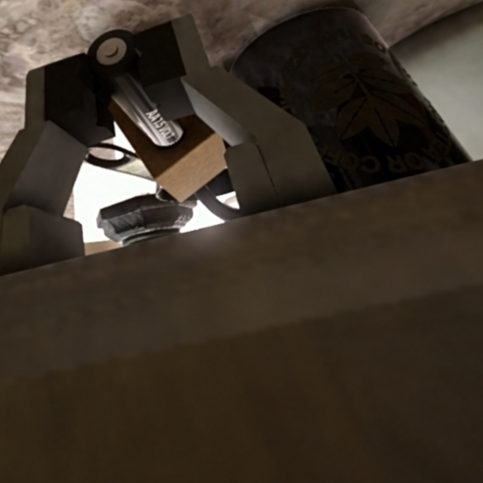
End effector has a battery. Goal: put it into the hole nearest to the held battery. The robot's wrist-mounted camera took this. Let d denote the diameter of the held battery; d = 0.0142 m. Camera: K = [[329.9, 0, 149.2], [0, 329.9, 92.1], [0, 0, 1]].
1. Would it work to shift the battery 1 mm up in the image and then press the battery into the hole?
Yes. It's already straight, so go ahead.
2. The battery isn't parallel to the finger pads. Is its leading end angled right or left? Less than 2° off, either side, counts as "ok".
ok
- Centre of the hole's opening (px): [164, 126]
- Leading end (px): [165, 127]
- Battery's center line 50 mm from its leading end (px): [110, 50]
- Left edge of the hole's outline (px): [141, 129]
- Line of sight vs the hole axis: 27°
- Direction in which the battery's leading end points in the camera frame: [0.30, 0.46, 0.84]
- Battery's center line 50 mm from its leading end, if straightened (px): [112, 49]
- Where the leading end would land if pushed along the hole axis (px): [167, 130]
